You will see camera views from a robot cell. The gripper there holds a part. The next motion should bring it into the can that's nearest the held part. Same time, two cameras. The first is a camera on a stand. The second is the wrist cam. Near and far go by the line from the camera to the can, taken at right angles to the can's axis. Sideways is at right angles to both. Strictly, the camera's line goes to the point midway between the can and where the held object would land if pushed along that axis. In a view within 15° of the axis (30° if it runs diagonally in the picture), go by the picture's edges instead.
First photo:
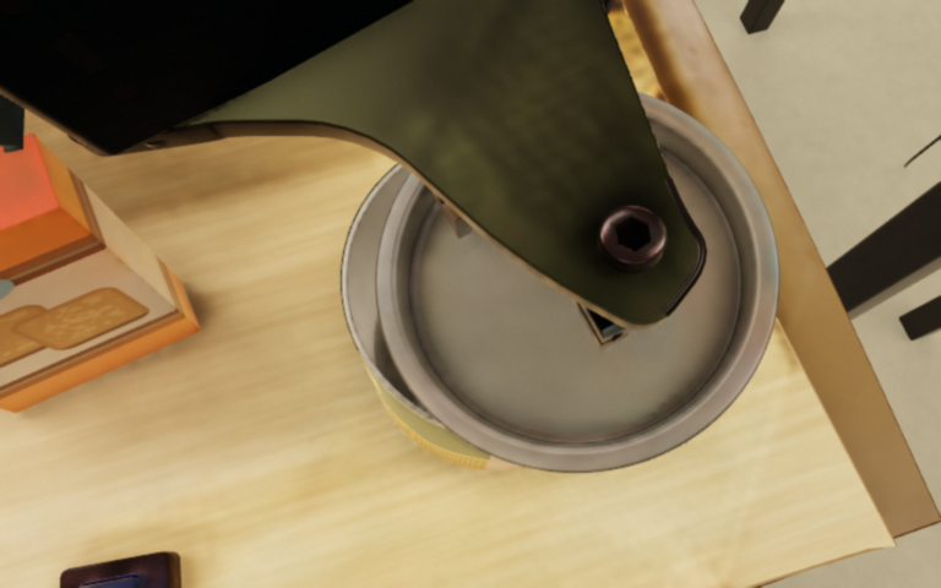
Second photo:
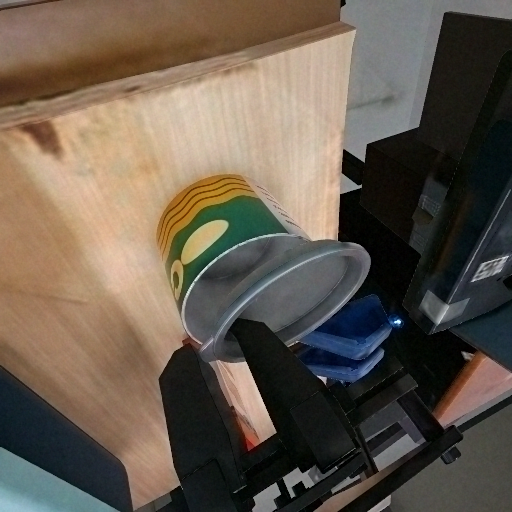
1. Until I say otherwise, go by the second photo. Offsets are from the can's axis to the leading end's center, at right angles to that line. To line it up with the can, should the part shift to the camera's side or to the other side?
the other side
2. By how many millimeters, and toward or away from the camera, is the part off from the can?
5.9 mm toward the camera.
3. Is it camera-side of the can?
Yes.
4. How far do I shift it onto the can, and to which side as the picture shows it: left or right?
9.5 mm to the left
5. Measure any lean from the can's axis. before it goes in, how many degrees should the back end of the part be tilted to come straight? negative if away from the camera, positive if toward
+13.1°
